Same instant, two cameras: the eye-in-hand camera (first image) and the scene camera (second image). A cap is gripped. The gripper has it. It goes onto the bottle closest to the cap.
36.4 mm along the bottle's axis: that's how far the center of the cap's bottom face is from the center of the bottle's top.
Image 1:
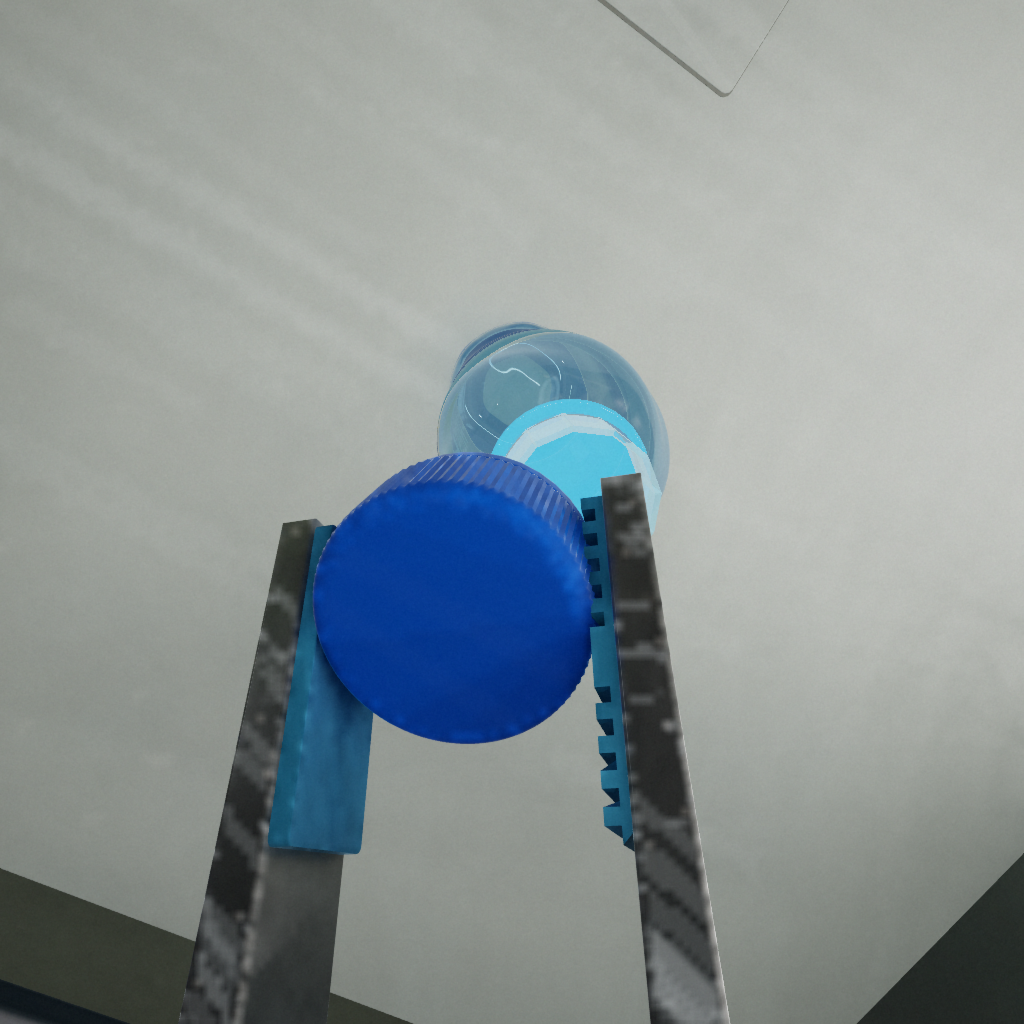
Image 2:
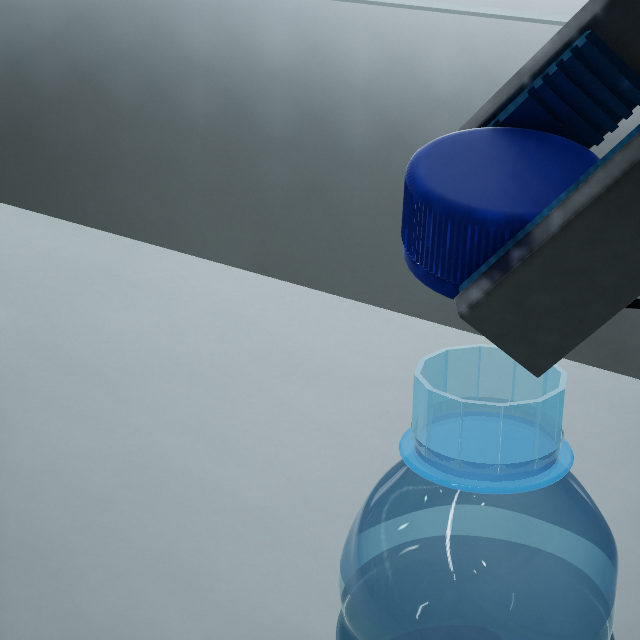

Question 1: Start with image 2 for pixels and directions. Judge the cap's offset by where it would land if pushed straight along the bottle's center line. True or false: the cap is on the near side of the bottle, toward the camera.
True

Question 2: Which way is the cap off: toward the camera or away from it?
Toward the camera, 24 mm.

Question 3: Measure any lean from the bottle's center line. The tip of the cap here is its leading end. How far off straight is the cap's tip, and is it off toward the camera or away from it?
13°, away from the camera

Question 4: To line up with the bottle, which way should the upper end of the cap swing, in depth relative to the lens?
Away from the lens

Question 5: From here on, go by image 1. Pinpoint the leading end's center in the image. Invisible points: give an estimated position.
(476, 568)

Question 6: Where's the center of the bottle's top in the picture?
(581, 505)

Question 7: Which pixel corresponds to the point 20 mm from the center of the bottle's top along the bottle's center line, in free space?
(598, 534)

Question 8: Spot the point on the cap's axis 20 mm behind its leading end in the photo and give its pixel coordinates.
(447, 624)

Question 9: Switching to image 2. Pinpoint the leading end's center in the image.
(501, 257)

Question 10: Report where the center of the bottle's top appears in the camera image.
(490, 373)

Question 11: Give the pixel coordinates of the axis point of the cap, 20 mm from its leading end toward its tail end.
(509, 170)

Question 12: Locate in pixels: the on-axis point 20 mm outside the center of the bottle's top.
(495, 292)

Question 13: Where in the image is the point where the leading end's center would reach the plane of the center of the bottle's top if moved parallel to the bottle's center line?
(491, 416)

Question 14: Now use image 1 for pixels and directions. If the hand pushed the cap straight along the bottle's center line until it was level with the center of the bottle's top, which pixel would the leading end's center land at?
(474, 506)

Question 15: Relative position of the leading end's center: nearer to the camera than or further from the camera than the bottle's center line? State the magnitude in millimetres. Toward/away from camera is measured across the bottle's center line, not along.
Nearer, 7 mm

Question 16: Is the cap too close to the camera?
Yes.

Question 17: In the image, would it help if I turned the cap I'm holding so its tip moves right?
No
